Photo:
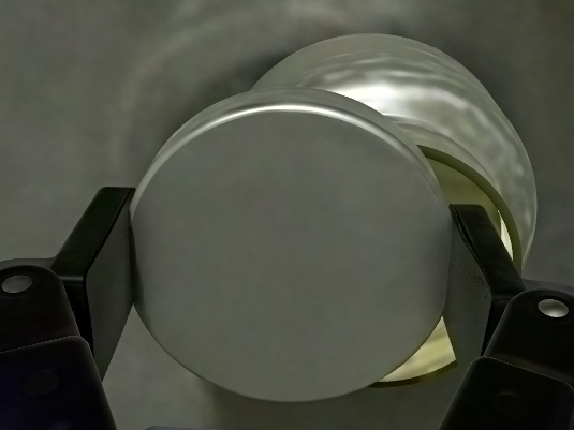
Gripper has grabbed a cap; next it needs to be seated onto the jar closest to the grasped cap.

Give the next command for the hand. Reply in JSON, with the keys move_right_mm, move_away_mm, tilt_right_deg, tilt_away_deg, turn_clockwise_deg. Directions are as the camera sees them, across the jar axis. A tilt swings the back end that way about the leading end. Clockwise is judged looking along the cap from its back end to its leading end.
{"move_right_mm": 18.4, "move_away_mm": 10.5, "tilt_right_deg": 0, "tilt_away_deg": 1, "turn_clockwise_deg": 0}

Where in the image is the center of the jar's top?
(381, 275)

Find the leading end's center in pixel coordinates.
(290, 237)

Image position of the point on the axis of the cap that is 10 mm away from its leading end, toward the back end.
(289, 259)

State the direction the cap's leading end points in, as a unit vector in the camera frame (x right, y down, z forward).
[0.02, -0.36, 0.93]

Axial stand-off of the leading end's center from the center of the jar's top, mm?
1 mm
